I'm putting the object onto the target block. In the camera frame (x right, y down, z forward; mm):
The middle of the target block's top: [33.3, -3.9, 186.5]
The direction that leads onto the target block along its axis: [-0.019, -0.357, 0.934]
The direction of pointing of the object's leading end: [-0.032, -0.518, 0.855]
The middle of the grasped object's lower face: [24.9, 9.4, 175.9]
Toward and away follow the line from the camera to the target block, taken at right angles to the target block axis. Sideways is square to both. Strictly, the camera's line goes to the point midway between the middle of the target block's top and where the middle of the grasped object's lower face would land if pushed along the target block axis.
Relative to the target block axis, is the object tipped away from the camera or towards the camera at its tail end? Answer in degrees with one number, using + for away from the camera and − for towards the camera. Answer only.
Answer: 10
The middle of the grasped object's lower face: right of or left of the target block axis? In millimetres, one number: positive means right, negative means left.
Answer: -11.6
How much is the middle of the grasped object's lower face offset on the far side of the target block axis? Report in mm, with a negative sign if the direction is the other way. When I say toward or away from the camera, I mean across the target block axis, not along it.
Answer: 4.0
